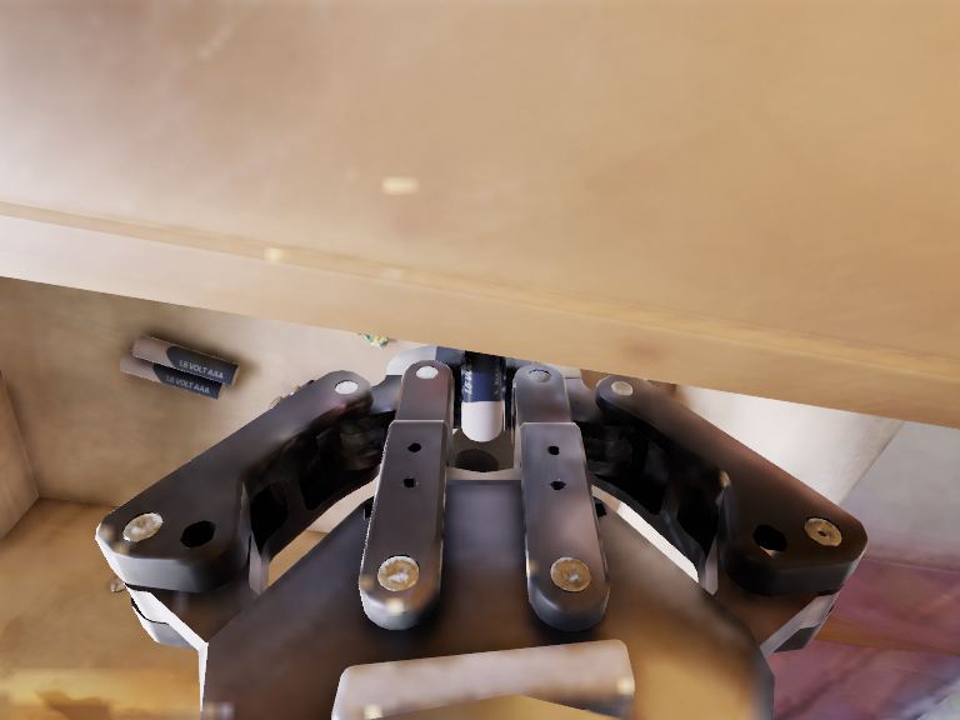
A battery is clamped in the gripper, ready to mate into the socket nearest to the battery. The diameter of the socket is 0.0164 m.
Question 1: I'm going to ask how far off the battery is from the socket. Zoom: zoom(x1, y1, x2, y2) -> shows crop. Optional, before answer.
zoom(390, 330, 600, 540)
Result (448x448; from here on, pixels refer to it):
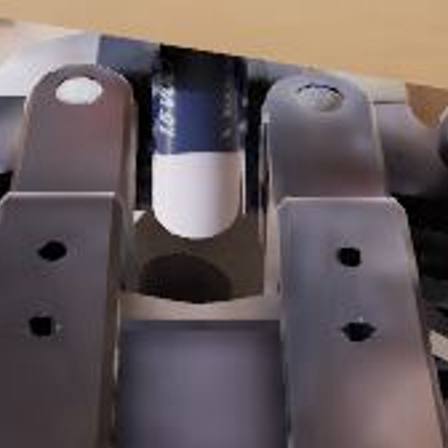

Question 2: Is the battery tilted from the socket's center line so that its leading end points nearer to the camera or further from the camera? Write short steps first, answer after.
If it were straight, the battery would be seen about 51° from end-on
It's seen about 42° from end-on
Its rear end leans 51 - 42 = 9° nearer to the camera, so its leading end points further from the camera
Answer: Further

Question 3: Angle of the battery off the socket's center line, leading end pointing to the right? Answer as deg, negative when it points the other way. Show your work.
Leading end at [196, 212]
30 mm back along its center line: [197, 78]
If it were straight, that would be at [224, 61]
The difference has a component of 22.7 px to the left
At about 6.57 px/mm, that's 22.7 / 6.57 = 3.5 mm
Its rear end leans asin(3.5 / 30) = 7° that way, so its leading end points to the right
Answer: 7

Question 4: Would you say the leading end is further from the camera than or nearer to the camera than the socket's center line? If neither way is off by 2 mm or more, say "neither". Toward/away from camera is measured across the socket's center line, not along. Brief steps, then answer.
Leading end at [196, 212], socket at [184, 287]
Gap along the axis ≈ 11.2 mm
Pushed straight in, it lands at [186, 262]
Its miss has a component of 24.7 px further from the camera
Scale that way ≈ 3.99 px/mm
Offset = 24.7 / 3.99 = 6.2 mm
Answer: Further
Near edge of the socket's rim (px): [178, 321]
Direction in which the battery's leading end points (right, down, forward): [-0.01, 0.75, 0.66]
